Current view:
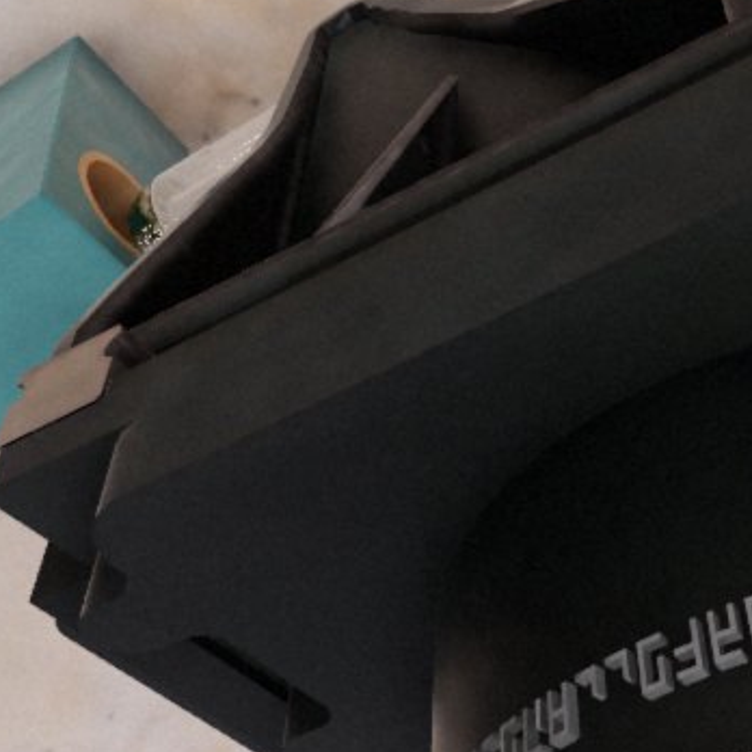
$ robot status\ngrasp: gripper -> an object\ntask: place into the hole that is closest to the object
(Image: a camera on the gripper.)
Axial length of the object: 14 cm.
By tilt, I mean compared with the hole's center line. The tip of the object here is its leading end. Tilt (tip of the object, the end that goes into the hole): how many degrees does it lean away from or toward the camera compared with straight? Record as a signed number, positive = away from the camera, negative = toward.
6°

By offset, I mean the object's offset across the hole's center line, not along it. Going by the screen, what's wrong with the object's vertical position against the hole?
It's low

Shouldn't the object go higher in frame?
Yes

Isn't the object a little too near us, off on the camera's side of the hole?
Yes

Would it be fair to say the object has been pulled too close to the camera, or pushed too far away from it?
pulled

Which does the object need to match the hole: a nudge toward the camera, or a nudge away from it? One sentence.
It needs a nudge away from the camera.
